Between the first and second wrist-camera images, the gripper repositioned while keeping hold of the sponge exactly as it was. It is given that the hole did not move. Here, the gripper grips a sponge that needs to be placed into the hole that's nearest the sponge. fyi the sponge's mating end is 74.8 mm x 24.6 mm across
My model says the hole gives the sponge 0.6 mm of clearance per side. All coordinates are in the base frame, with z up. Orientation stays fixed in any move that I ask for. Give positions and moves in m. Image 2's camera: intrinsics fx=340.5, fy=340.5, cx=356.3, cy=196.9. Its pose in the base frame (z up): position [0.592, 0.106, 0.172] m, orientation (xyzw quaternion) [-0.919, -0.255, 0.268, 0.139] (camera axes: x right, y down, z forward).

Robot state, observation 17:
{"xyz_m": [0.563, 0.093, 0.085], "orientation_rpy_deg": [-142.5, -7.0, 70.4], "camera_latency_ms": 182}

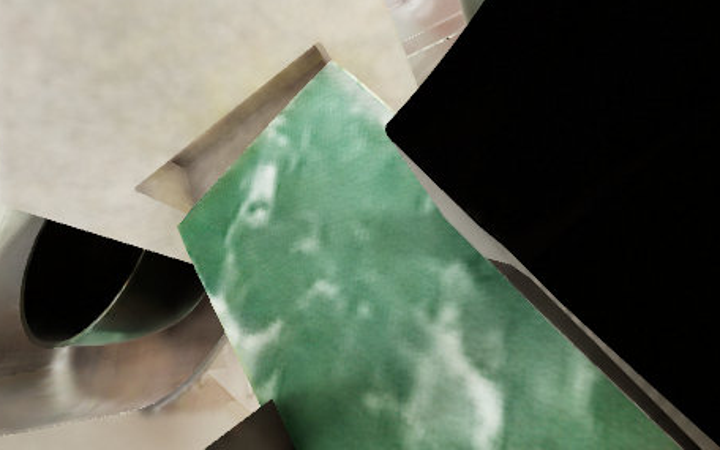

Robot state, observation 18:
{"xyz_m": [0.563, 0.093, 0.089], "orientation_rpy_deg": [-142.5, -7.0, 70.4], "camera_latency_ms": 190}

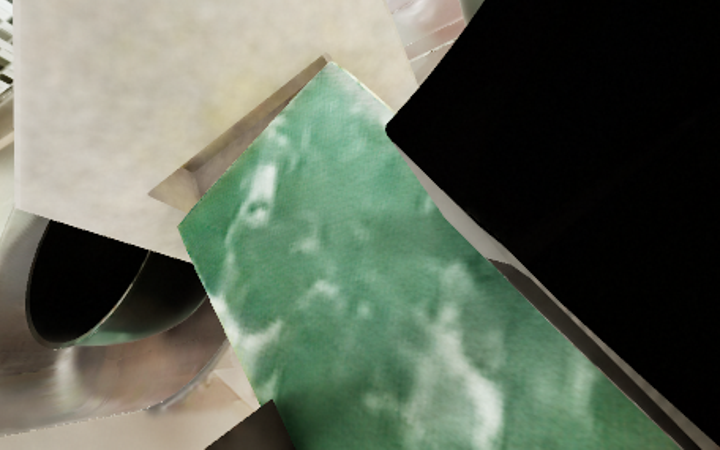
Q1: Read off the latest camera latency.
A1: 190 ms
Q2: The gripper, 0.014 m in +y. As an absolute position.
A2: [0.563, 0.107, 0.089]
